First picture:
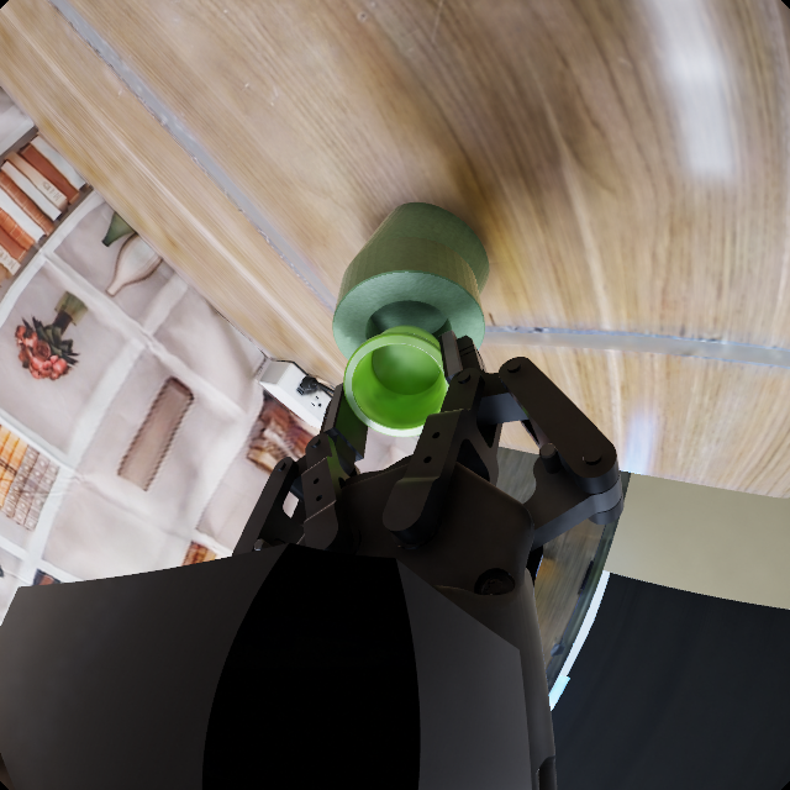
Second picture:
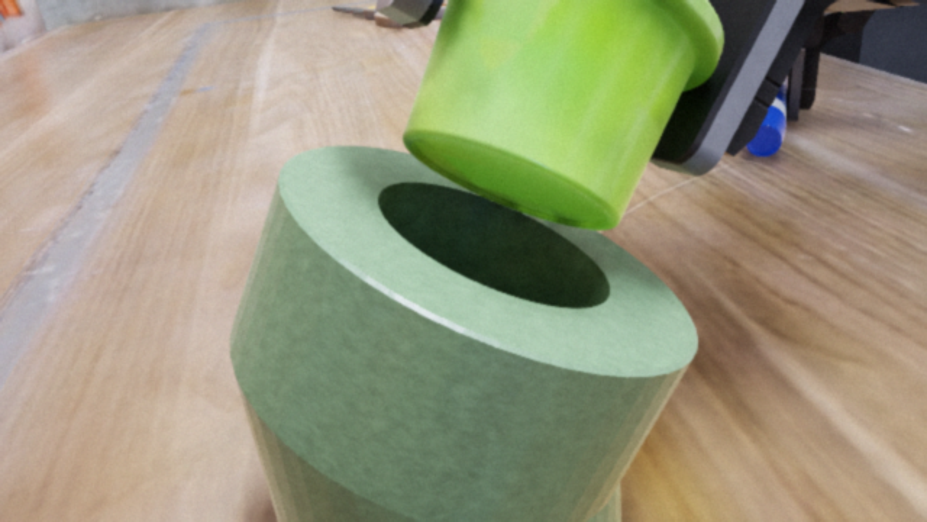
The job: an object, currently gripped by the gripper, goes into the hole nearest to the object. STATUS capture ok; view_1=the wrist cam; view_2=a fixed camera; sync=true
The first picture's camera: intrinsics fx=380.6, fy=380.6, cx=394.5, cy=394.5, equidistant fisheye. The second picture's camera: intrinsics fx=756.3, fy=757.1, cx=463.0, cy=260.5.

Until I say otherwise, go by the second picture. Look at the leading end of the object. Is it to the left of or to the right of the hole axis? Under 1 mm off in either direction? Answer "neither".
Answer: left
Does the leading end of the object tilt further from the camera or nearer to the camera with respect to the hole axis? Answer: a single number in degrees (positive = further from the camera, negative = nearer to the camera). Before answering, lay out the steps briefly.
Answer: If it were straight, the object would be seen about 75° from end-on
It's seen about 102° from end-on
Its tail end leans 102 - 75 = 27° further from the camera, so its leading end points nearer to the camera
Answer: -27
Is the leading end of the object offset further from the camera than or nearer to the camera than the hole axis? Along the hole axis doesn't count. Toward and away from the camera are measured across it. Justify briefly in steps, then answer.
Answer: The second picture: leading end at (508, 185), hole at (496, 239)
The first picture: leading end at (406, 361), hole at (408, 334)
Let g be the gap along the axis, d the offset away from the second picture's camera, and s the offset to the right in the second picture
s ≈ -1.9 mm
In the second picture it looks 9.4 mm out along the axis: 0.95 g + 0.32 d = 9.4
In the first picture it looks 14.1 mm out along the axis: 0.69 g - 0.72 d - 0.11 s = 14.1
Solving: g = 12.4 mm, d = -7.4 mm
Answer: nearer
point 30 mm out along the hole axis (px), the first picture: (408, 377)
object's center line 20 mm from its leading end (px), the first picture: (402, 375)
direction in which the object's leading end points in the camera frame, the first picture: [0.13, -0.44, 0.89]
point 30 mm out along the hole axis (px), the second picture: (561, 90)
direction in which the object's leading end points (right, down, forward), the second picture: [-0.38, 0.92, -0.10]
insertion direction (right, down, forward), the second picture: [-0.37, 0.86, 0.36]
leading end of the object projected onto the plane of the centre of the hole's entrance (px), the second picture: (481, 247)
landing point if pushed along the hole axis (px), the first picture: (407, 344)
